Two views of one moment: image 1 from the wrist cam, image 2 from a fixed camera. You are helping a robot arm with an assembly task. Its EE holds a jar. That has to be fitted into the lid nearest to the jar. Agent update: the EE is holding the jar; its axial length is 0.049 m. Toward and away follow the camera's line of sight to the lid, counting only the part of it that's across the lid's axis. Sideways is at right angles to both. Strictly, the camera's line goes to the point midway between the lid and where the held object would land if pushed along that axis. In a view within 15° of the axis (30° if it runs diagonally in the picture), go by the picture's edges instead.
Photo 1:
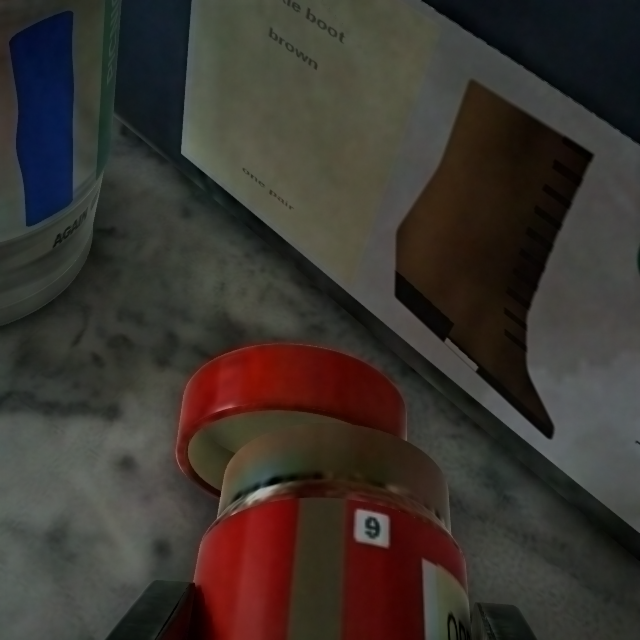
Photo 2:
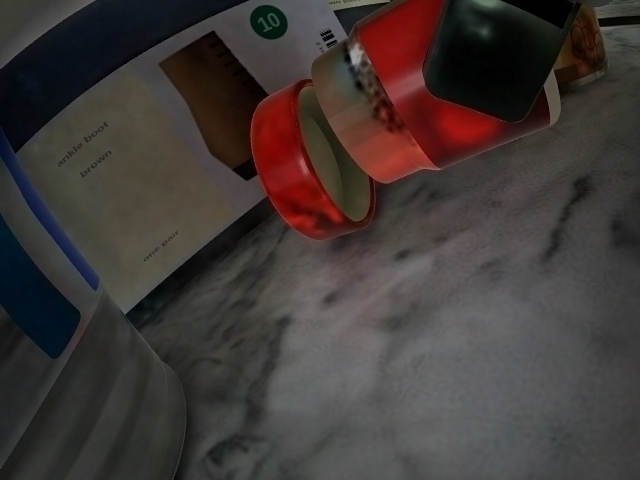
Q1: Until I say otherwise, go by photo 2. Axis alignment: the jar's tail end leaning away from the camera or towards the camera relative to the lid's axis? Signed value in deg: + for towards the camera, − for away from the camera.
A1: 4
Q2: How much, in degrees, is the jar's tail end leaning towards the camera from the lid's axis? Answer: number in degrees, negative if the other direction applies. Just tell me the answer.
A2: 4
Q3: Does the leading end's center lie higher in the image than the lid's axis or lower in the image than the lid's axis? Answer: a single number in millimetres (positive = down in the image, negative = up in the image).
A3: -6.8
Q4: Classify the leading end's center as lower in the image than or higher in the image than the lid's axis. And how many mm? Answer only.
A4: Higher, 6.8 mm
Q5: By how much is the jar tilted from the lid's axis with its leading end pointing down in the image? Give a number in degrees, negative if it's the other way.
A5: 6
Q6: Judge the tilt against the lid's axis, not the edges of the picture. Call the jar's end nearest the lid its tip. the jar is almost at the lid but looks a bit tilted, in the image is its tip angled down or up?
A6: its tip is angled down.
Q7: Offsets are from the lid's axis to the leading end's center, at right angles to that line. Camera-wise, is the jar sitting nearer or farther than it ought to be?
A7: farther
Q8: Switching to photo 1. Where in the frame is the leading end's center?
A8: (335, 493)
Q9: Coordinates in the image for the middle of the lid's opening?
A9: (290, 467)
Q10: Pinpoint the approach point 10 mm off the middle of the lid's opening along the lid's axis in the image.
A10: (286, 517)
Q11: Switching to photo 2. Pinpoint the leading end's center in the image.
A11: (359, 116)
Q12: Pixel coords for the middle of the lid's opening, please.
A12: (341, 150)
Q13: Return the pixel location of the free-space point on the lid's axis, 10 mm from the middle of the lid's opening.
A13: (375, 137)
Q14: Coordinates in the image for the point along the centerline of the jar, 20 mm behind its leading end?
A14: (421, 84)
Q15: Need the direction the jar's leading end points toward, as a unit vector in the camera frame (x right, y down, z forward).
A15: [-0.77, 0.29, 0.57]
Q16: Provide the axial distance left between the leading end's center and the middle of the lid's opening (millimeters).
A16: 6.4 mm
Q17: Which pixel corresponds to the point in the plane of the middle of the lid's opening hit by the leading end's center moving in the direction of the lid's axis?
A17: (339, 125)
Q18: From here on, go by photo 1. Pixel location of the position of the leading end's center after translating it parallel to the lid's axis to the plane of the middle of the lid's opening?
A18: (336, 461)
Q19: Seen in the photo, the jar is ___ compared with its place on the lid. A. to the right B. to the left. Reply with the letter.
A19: A
